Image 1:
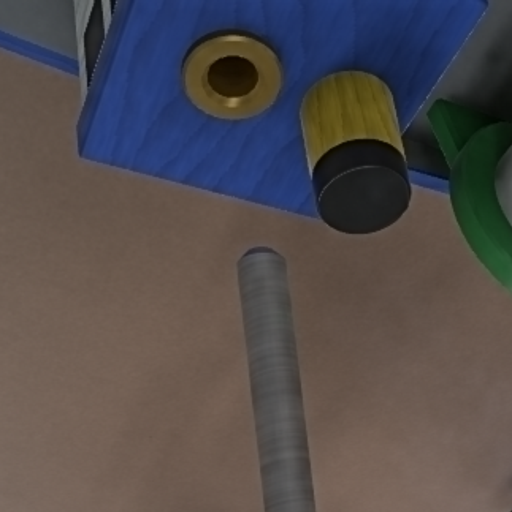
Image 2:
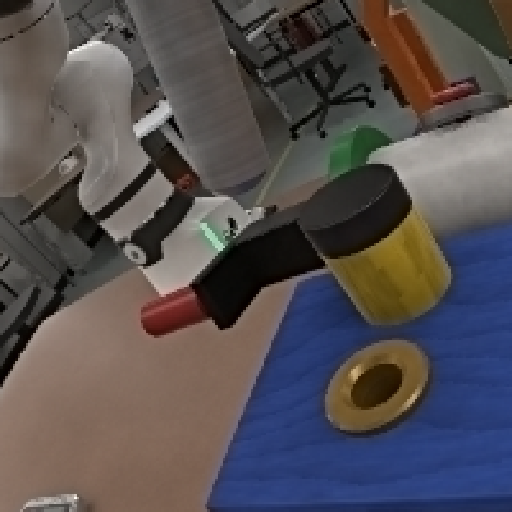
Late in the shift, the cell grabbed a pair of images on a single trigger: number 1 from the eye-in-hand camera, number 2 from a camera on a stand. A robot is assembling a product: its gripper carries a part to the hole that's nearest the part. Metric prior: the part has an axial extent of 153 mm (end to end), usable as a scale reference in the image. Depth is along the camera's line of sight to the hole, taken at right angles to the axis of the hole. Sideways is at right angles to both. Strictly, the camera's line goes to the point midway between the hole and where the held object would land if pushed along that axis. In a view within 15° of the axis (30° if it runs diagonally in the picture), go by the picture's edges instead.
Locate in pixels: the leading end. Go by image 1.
(260, 252)

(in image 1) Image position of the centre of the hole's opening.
(233, 81)

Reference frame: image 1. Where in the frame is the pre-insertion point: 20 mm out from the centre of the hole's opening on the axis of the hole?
(246, 175)

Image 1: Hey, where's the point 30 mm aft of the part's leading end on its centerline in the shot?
(281, 436)

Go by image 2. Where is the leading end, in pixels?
(241, 186)

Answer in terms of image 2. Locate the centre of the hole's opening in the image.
(373, 381)

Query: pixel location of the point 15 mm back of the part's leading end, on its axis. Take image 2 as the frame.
(195, 66)

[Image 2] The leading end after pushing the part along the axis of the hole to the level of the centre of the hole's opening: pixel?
(381, 374)

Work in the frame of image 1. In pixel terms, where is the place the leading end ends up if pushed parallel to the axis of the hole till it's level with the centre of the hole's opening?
(236, 88)

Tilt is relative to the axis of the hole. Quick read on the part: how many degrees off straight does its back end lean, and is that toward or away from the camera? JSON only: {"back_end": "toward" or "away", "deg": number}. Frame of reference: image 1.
{"back_end": "away", "deg": 16}

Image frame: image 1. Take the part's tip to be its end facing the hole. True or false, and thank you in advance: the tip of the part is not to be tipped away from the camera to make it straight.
False

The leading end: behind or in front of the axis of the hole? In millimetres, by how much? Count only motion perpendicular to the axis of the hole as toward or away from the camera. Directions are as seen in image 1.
behind, 1.5 mm
